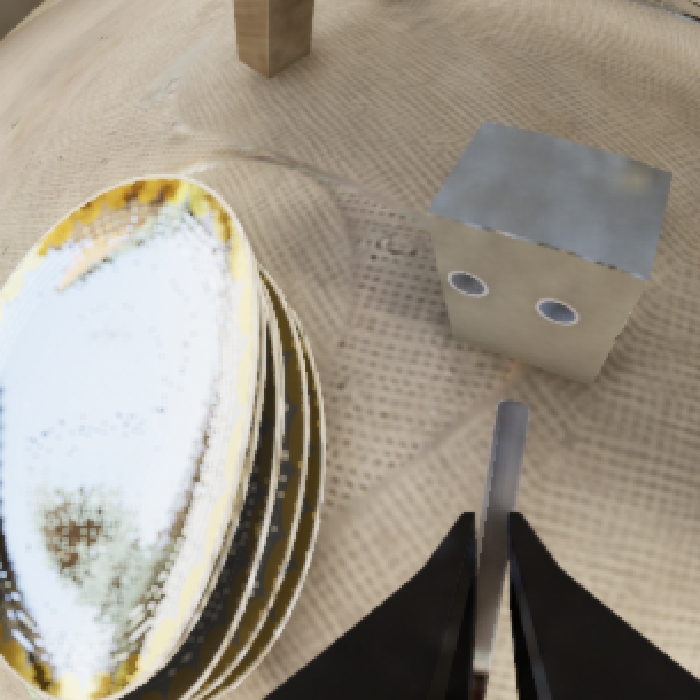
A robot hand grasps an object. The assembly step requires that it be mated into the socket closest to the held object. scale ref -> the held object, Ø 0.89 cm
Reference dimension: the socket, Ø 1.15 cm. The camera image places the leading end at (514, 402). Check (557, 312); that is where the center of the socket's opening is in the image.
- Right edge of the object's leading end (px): (530, 404)
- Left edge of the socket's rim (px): (539, 305)
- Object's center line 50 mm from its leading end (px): (486, 587)
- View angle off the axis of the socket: 61 degrees
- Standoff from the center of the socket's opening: 34 mm
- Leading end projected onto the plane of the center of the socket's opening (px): (553, 297)
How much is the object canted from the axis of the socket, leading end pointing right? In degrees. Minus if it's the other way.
-12
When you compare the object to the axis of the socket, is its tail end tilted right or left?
Right
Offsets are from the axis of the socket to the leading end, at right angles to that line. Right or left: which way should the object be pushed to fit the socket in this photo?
It should be pushed to the right.
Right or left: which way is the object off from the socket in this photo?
It's off to the left.
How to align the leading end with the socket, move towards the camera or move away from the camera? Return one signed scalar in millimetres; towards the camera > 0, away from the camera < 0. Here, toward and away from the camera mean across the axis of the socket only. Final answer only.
-7
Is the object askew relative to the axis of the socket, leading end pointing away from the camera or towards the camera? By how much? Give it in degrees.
Towards, 7 degrees
